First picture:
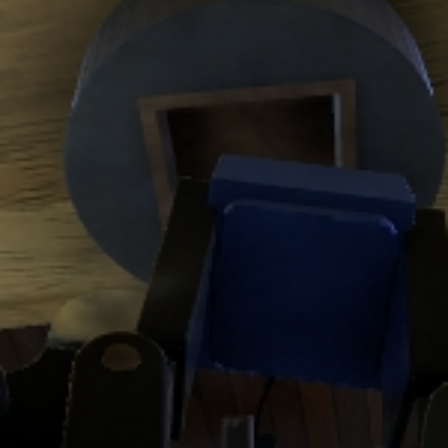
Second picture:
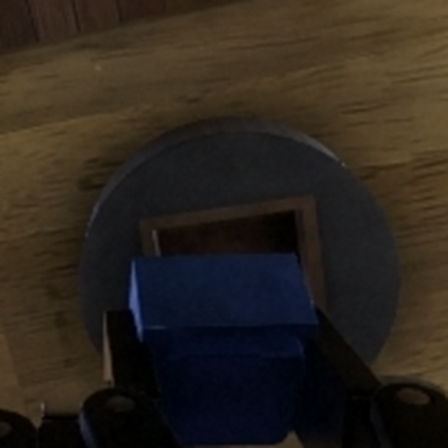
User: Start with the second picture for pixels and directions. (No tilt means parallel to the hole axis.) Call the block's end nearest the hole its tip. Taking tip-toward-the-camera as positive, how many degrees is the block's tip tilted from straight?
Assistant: 24 degrees

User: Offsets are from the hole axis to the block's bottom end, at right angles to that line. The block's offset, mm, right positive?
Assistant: -7.3 mm

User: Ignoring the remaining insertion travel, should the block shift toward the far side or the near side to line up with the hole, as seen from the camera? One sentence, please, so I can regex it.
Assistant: It should shift toward the far side.

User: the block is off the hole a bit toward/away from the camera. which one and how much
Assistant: toward, 3.6 mm

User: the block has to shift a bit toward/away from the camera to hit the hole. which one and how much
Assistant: away, 3.6 mm

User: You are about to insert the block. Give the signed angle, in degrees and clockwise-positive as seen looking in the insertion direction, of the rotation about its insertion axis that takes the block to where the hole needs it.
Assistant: -11°

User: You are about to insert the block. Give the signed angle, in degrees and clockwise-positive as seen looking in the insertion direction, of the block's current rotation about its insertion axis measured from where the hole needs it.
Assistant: +11°

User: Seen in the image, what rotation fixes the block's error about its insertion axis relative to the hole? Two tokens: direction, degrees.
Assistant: anticlockwise 11
